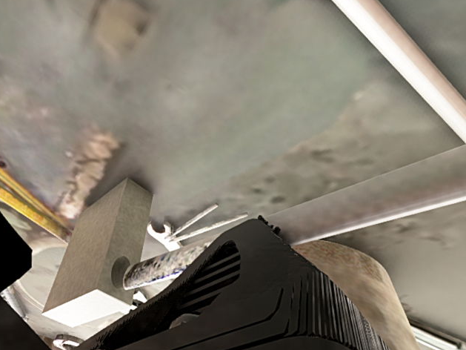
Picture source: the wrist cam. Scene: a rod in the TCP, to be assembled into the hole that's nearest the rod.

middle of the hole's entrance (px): [121, 271]
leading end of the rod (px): [128, 277]
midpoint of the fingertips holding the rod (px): [248, 236]
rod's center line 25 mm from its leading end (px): [158, 268]
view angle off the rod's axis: 34.3 deg
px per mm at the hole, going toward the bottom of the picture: 2.0
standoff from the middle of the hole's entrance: 1 mm
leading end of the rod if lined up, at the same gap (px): [122, 271]
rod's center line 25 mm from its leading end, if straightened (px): [161, 263]
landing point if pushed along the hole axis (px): [126, 278]

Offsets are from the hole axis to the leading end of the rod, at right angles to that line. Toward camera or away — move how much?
2 mm toward the camera.

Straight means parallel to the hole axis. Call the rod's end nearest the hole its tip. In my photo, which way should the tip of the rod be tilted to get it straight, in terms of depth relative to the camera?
Toward the camera

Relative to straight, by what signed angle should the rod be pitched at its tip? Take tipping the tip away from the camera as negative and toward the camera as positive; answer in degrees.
+6.2°

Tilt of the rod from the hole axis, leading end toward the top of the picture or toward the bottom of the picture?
up

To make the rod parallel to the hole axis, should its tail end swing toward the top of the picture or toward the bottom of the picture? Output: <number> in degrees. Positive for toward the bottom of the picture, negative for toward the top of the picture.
-3.4
